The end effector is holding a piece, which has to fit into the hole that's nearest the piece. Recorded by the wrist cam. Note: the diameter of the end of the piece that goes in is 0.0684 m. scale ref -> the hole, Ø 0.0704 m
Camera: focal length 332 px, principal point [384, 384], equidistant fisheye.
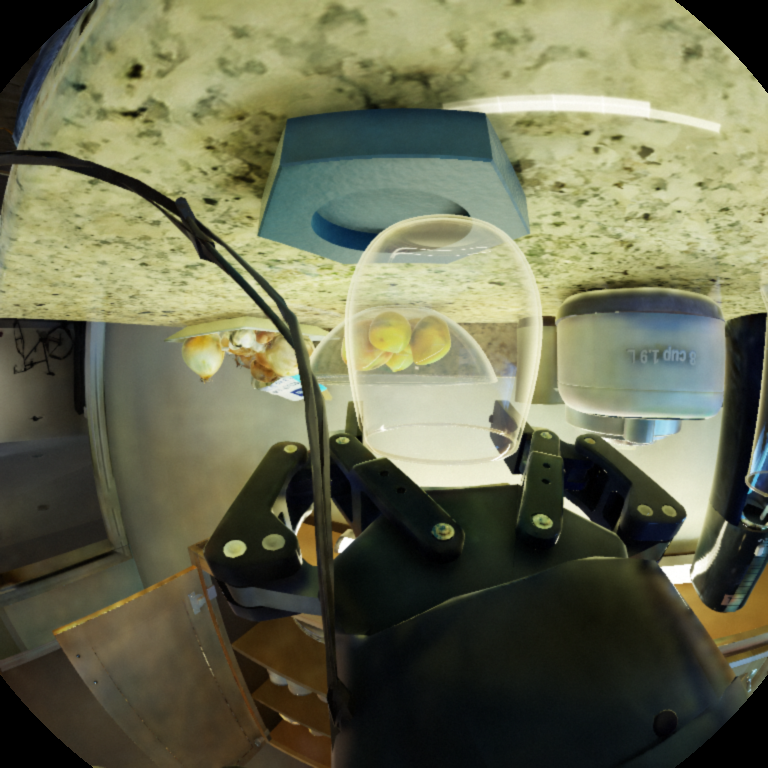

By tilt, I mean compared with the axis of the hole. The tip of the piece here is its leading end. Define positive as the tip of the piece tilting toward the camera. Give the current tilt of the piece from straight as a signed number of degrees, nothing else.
2

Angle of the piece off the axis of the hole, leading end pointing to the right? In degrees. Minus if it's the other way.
0

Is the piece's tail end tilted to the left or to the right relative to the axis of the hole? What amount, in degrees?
0°

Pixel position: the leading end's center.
[443, 234]

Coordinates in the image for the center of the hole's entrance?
[391, 227]

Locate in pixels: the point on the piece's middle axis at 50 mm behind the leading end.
[443, 346]

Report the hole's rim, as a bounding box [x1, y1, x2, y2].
[311, 188, 472, 252]

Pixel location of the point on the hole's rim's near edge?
[383, 188]

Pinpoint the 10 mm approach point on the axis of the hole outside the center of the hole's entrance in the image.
[391, 248]

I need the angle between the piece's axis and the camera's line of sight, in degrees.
69°

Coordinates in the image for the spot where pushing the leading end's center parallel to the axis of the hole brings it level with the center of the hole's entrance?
[442, 228]

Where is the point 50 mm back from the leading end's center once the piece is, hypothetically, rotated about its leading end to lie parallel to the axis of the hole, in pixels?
[444, 346]
